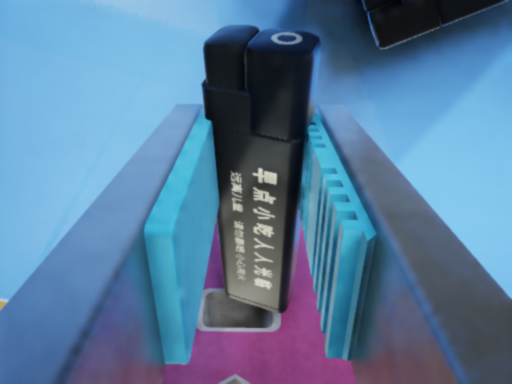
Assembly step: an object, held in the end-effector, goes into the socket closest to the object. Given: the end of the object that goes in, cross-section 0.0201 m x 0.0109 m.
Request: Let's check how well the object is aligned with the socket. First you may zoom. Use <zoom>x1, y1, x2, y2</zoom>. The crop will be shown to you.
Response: <zoom>120, 60, 410, 350</zoom>
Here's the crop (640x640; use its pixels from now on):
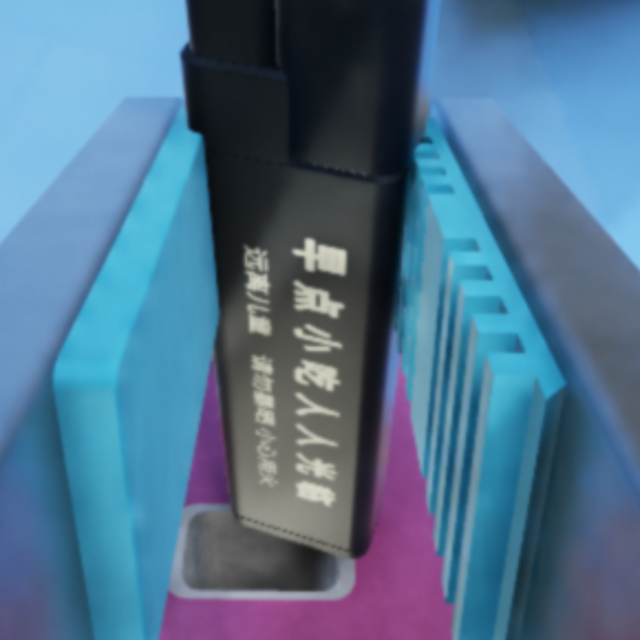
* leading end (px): (306, 511)
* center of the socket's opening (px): (261, 549)
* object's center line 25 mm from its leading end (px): (306, 397)
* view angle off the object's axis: 32.1 deg
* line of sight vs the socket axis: 30.7 deg
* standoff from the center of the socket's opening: 1.3 mm
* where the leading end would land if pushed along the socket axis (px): (306, 516)
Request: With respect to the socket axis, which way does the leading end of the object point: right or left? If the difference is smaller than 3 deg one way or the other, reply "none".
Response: none
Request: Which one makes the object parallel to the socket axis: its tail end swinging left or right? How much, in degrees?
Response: 0.1 deg right
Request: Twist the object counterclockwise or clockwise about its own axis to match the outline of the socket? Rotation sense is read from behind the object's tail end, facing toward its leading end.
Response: counterclockwise
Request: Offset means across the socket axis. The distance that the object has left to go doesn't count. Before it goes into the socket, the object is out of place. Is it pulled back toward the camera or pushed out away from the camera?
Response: Pushed out
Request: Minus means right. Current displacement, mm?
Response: -6.4 mm
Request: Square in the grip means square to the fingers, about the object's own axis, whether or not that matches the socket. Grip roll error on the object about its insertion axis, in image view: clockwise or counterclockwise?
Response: clockwise
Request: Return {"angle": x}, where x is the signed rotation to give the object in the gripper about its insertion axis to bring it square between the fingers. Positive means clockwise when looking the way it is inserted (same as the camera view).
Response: {"angle": -19.3}
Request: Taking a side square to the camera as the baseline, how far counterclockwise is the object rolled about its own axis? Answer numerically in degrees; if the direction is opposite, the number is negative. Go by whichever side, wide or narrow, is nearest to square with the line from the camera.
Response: -19.2
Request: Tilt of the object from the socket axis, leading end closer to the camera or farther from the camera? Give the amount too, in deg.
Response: 1.0 deg farther
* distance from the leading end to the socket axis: 8.0 mm
